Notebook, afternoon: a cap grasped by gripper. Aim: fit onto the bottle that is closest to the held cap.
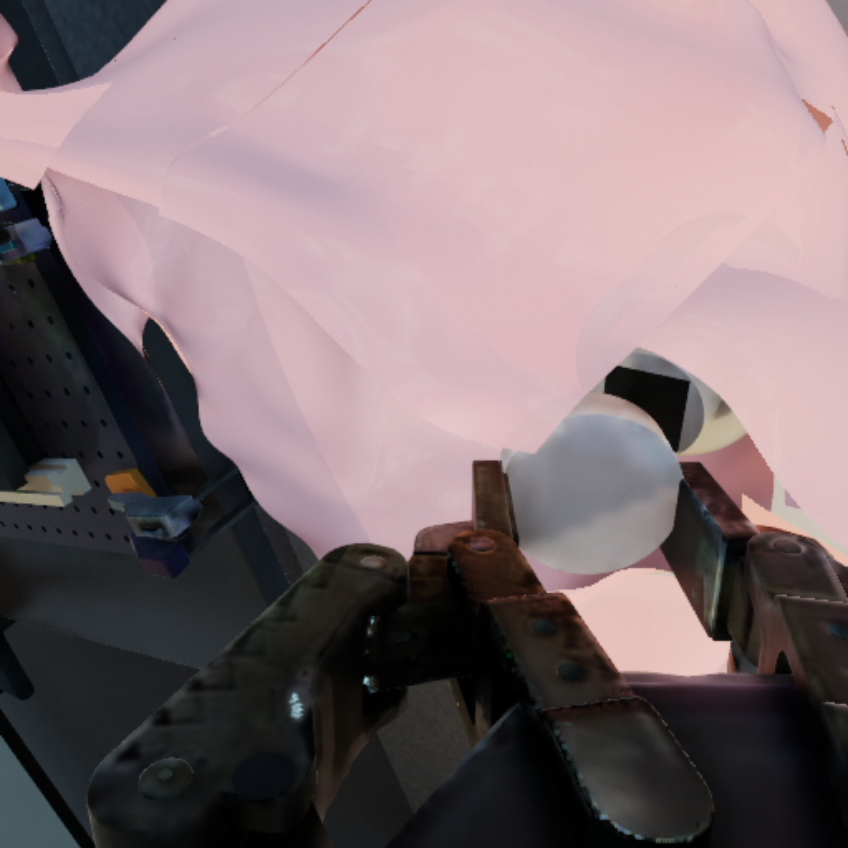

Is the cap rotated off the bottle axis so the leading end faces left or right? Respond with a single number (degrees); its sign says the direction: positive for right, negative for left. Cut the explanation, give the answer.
-21
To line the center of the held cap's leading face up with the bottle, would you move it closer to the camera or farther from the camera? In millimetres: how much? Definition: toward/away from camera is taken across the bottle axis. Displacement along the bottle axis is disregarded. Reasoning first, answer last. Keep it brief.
Leading end at (583, 472), bottle at (642, 408)
Gap along the axis ≈ 32.6 mm
Pushed straight on, it lands at (627, 408)
Its miss has a component of 7.8 px farther from the camera
Scale that way ≈ 3.33 px/mm
Offset = 7.8 / 3.33 = 2.3 mm
=> Closer, 2.3 mm
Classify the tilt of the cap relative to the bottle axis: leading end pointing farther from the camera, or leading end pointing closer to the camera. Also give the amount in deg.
Farther, 19 degrees
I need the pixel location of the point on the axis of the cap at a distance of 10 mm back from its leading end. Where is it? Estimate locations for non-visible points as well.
(589, 493)
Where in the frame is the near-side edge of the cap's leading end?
(621, 398)
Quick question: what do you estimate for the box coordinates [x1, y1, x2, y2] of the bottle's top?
[585, 353, 704, 460]
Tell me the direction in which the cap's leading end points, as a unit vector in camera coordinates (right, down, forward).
[0.08, -0.39, 0.92]
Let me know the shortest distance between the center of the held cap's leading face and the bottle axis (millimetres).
3.9 mm
